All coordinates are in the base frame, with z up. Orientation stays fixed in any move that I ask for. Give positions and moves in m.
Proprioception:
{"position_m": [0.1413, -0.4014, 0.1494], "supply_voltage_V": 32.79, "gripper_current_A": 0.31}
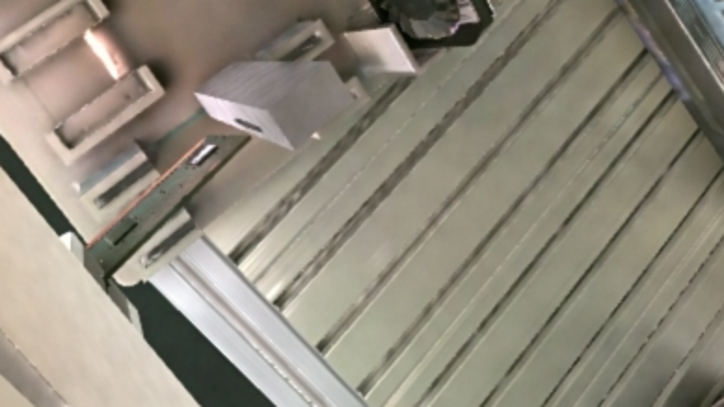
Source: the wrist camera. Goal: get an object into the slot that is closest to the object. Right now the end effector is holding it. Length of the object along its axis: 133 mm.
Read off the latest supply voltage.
32.79 V

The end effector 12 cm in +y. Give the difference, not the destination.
[0.0000, 0.1200, 0.0000]
